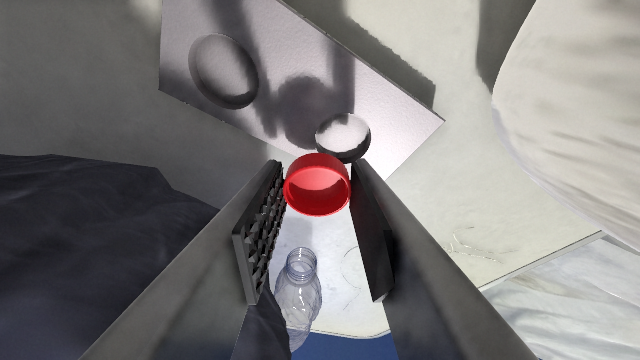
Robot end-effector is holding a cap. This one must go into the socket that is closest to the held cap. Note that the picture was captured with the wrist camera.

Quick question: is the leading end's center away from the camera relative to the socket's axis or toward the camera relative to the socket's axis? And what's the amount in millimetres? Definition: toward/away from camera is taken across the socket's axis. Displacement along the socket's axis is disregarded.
Away, 8 mm

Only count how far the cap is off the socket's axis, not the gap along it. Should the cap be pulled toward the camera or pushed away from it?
pulled

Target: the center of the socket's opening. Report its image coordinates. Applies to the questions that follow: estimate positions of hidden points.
[342, 141]

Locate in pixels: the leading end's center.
[317, 178]

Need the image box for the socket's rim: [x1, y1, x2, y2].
[314, 113, 371, 164]

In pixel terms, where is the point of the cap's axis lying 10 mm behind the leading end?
[317, 192]

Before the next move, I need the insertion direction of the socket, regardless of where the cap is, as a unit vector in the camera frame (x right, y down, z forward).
[0.03, -0.62, 0.78]

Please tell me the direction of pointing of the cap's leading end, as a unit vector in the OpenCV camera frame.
[0.01, -0.62, 0.79]

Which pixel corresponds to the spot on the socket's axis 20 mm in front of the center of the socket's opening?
[345, 160]

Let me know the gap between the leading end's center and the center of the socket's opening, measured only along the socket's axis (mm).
23 mm

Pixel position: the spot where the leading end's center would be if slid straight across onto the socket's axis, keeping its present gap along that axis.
[345, 164]

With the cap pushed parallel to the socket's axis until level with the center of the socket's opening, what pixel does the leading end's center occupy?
[318, 153]

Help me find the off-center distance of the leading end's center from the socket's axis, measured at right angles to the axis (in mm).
16 mm
